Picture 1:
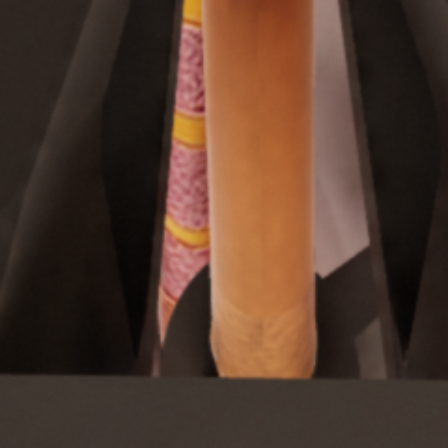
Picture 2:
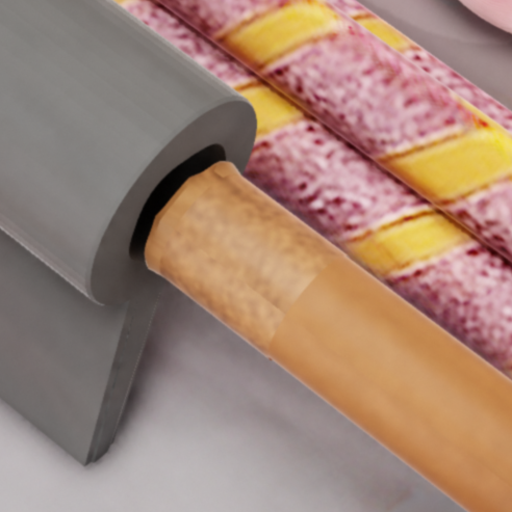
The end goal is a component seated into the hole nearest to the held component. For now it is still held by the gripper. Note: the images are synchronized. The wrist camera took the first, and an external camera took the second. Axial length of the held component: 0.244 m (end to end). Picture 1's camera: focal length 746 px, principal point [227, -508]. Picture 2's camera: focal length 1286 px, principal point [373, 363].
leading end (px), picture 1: [263, 345]
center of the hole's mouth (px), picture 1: [259, 363]
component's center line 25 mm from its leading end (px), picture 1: [261, 240]
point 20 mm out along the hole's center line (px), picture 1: [258, 278]
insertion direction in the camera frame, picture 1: [0.02, 0.98, 0.21]
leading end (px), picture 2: [184, 212]
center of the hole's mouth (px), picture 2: [177, 205]
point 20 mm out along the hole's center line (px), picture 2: [288, 290]
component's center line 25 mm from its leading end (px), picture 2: [321, 317]
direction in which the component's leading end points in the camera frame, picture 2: [-0.78, -0.60, 0.17]
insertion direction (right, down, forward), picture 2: [-0.78, -0.60, 0.15]
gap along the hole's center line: 0.6 mm
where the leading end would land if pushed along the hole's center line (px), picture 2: [180, 209]
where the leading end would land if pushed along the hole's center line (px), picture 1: [263, 348]
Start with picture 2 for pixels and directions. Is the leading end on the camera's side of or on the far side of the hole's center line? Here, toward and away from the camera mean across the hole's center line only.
far side
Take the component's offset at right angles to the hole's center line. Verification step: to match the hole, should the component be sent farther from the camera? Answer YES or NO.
NO
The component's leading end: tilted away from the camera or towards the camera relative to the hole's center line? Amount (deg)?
1° away
